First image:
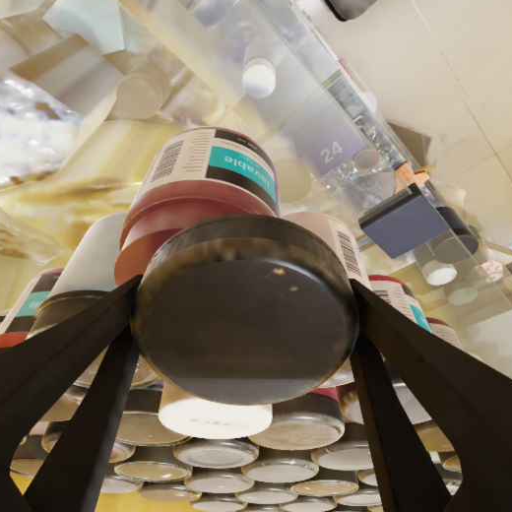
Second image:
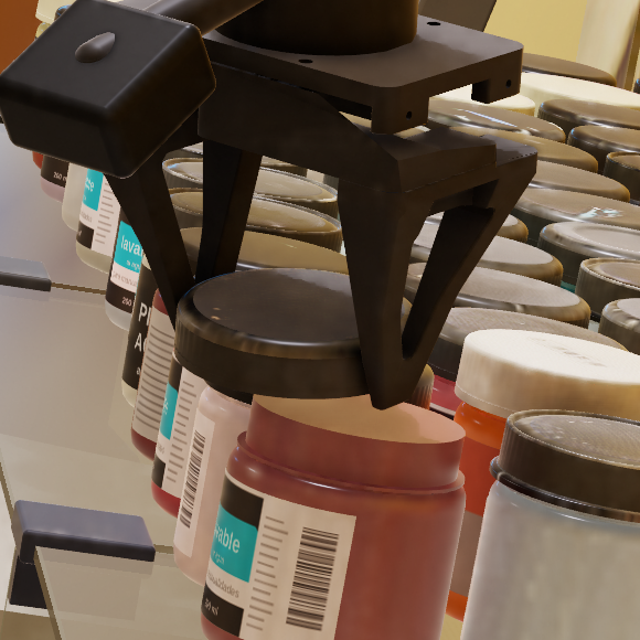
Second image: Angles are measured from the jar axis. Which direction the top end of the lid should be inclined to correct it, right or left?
It should be inclined to the right.

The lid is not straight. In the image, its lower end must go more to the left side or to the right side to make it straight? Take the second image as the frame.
left

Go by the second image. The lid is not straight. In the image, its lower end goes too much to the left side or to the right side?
right

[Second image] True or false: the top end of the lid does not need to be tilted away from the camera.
False

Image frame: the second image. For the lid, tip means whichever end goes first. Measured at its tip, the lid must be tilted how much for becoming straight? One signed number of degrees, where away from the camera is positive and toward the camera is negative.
-10°

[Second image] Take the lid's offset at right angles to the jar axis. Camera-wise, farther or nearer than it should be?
Farther

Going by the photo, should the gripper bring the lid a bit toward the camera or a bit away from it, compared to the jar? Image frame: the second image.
A bit toward the camera, 4.4 mm.

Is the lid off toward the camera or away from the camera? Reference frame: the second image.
away from the camera

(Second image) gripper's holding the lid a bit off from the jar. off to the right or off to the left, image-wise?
to the left

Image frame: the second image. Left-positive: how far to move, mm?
-20.6 mm

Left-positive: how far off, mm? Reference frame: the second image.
20.6 mm
